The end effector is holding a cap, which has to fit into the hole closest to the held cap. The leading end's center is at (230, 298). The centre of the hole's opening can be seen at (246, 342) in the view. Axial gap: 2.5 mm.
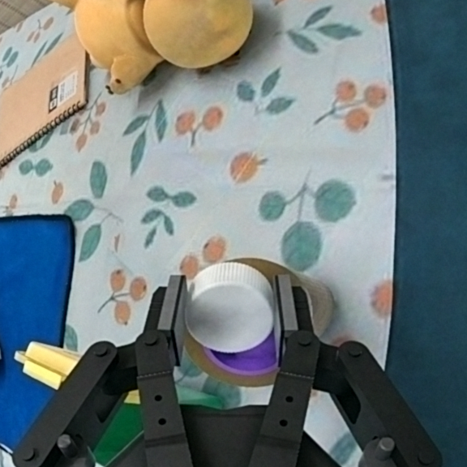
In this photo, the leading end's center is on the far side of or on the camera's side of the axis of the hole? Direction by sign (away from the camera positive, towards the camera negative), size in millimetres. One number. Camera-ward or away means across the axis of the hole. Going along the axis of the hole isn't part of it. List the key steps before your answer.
Leading end at (230, 298), hole at (246, 342)
Gap along the axis ≈ 2.5 mm
Pushed straight in, it lands at (231, 296)
Its miss has a component of 43.1 px towards the camera
Scale that way ≈ 1.57 px/mm
Offset = 43.1 / 1.57 = 27.5 mm
So: -27.5
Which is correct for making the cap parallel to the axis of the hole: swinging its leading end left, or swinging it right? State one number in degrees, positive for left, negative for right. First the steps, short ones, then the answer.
Leading end at (230, 298)
10 mm back along its center line: (229, 311)
If it were straight, that would be at (227, 311)
The difference has a component of 2.3 px right
At about 2.19 px/mm, that's 2.3 / 2.19 = 1.1 mm
Its tail end leans asin(1.1 / 10) = 6° that way, so its leading end points left
So: -6
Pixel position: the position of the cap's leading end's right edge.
(272, 304)
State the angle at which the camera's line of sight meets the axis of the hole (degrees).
41 degrees
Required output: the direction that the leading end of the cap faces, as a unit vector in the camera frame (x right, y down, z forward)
[0.00, -0.53, 0.85]
